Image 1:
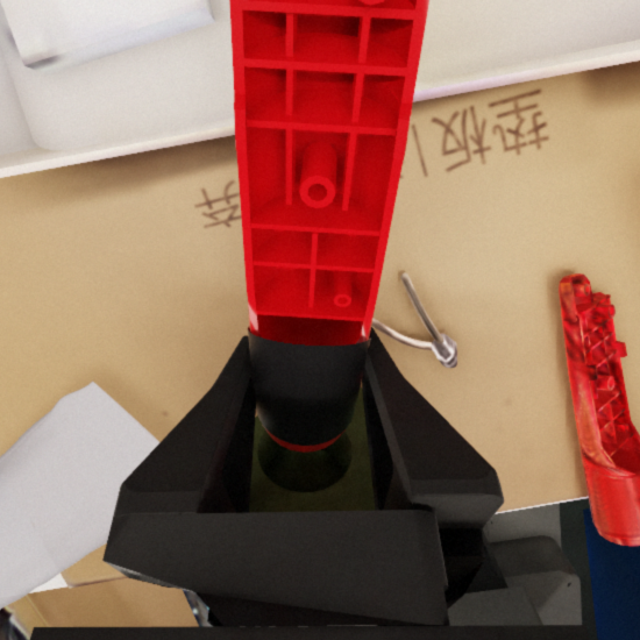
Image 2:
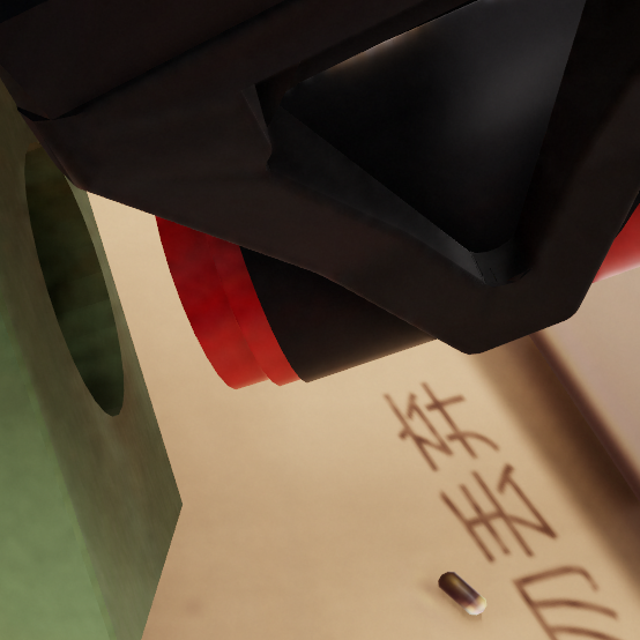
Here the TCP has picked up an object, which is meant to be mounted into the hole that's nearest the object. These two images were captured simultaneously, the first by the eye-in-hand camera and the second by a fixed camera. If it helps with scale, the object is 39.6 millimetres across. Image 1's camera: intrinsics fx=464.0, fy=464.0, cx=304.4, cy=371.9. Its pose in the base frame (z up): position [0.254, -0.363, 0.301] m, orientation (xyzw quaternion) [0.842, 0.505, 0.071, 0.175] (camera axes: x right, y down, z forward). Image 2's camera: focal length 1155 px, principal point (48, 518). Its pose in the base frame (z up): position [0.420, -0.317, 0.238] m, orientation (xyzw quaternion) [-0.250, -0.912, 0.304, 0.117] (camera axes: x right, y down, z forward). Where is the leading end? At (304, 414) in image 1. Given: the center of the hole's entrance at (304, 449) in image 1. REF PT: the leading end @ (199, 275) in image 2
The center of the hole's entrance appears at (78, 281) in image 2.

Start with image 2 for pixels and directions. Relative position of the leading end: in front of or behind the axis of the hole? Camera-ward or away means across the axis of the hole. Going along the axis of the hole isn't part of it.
Behind
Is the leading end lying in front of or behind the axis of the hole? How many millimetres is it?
Behind, 5 mm
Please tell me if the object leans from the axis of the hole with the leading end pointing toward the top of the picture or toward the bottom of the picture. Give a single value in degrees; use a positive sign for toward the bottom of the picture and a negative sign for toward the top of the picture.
3.9
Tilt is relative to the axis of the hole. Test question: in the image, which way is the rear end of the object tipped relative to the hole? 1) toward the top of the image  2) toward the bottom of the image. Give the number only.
1
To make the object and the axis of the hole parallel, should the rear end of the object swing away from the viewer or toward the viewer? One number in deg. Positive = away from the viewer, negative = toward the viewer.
5.5
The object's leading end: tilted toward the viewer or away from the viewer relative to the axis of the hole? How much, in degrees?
Away, 5.5°
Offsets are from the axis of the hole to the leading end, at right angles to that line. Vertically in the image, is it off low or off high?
Low
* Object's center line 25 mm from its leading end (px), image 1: (306, 378)
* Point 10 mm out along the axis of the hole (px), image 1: (305, 436)
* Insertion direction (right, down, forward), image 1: [-0.01, 0.68, 0.73]
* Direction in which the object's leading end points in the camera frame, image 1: [-0.03, 0.59, 0.80]
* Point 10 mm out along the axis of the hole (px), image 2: (143, 260)
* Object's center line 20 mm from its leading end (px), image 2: (333, 224)
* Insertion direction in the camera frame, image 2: [-0.93, 0.24, 0.28]
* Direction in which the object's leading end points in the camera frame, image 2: [-0.88, 0.28, 0.38]
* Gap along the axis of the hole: 17 mm
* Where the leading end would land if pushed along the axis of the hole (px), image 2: (93, 309)
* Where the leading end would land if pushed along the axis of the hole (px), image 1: (304, 437)
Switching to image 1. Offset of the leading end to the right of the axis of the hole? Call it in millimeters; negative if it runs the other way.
0
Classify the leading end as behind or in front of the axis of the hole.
Behind
